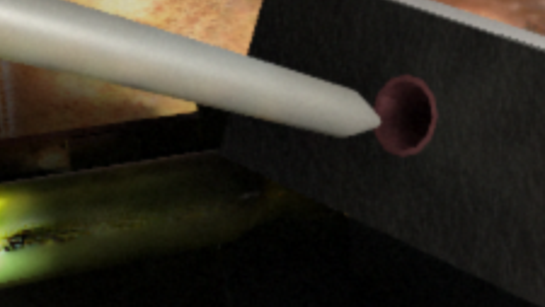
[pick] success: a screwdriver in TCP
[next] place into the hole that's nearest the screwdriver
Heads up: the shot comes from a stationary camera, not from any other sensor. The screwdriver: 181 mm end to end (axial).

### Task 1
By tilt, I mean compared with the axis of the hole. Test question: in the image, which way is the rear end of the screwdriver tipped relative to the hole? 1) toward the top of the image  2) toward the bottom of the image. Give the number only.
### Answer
1

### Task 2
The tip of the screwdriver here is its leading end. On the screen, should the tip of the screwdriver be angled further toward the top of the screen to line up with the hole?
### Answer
Yes

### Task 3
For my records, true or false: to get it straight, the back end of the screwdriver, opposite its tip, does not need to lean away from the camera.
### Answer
False

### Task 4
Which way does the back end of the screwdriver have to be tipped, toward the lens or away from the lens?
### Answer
Away from the lens

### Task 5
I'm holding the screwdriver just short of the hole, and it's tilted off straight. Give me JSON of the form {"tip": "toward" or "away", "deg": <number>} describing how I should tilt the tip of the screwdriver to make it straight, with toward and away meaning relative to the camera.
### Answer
{"tip": "toward", "deg": 11}

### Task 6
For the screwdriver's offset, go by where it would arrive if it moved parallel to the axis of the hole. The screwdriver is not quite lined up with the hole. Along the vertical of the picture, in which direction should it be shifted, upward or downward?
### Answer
Upward

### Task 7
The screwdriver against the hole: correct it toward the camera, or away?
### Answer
toward the camera

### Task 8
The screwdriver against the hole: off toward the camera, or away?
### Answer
away

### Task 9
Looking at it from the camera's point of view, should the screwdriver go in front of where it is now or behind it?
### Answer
front
